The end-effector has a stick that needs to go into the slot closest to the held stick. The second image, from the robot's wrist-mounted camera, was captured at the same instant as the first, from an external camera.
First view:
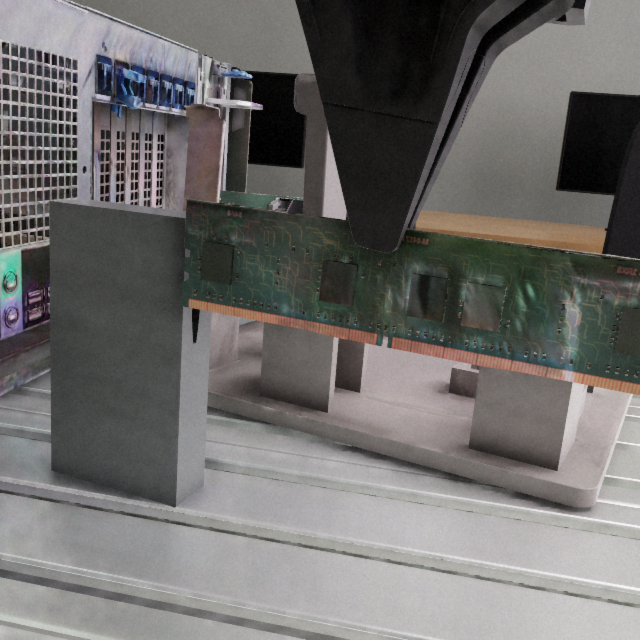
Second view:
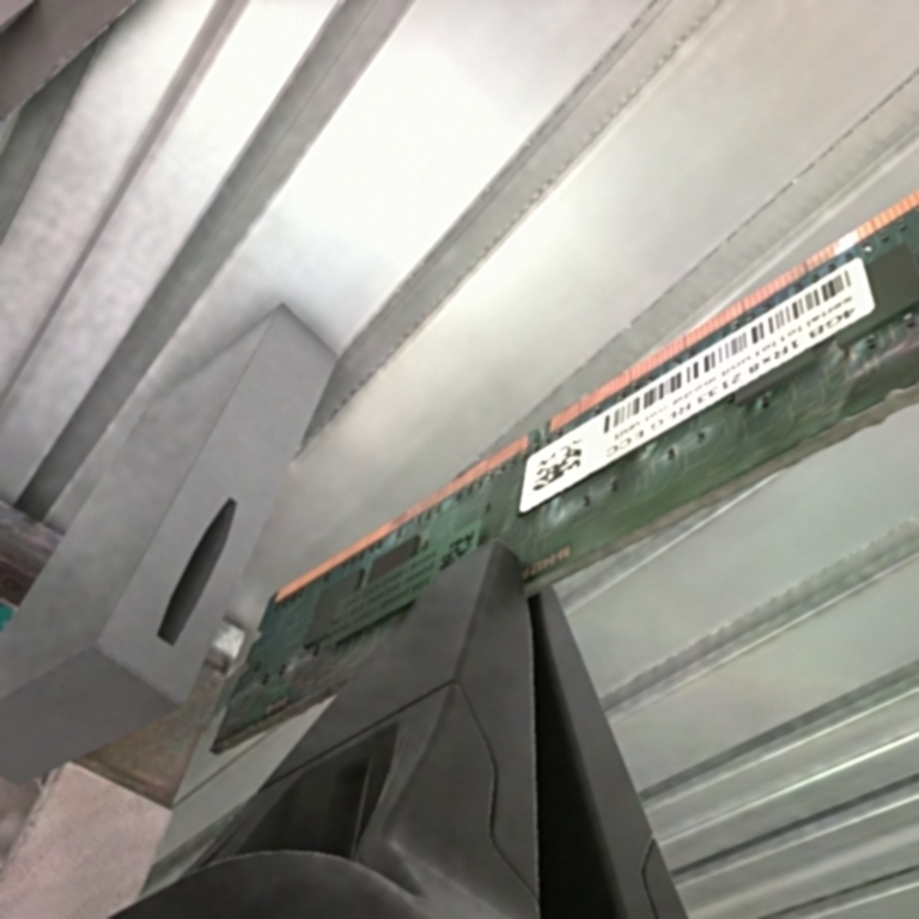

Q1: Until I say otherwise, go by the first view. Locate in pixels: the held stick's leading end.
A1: x=184, y=253
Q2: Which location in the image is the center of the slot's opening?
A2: x=196, y=293
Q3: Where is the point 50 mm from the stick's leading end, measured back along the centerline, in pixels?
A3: x=351, y=280
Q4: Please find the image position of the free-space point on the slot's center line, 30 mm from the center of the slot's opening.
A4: x=285, y=308
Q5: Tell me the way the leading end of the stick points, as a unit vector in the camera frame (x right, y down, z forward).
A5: [-0.93, -0.17, 0.32]
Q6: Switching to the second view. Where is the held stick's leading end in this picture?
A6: x=244, y=670
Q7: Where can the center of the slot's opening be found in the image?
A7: x=201, y=565
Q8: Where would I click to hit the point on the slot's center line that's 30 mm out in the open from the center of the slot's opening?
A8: x=320, y=493
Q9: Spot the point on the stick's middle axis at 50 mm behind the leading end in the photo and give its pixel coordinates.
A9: x=469, y=541
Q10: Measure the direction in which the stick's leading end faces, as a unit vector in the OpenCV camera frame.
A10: [-0.71, 0.45, 0.54]
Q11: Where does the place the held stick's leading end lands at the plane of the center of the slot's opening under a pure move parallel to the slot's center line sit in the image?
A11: x=231, y=677
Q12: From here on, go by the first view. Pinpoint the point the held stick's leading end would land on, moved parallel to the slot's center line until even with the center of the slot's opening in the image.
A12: x=174, y=251
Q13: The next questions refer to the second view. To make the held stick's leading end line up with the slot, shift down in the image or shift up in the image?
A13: up
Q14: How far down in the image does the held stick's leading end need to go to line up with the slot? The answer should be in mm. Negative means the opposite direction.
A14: -18
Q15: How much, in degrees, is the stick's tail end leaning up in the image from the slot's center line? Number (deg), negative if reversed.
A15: 3
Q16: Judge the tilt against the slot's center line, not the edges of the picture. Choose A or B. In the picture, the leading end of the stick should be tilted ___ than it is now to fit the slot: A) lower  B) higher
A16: B
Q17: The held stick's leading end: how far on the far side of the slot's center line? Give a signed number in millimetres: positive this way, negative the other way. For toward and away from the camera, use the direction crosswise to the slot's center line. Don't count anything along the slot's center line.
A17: -6
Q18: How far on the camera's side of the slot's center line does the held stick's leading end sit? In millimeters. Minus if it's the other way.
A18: 6
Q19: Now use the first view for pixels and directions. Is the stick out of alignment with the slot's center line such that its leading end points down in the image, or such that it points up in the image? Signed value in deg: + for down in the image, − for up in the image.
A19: -1
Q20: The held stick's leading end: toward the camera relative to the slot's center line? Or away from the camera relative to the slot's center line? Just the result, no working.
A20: toward
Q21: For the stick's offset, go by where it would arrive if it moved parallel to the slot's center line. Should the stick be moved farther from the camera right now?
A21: Yes
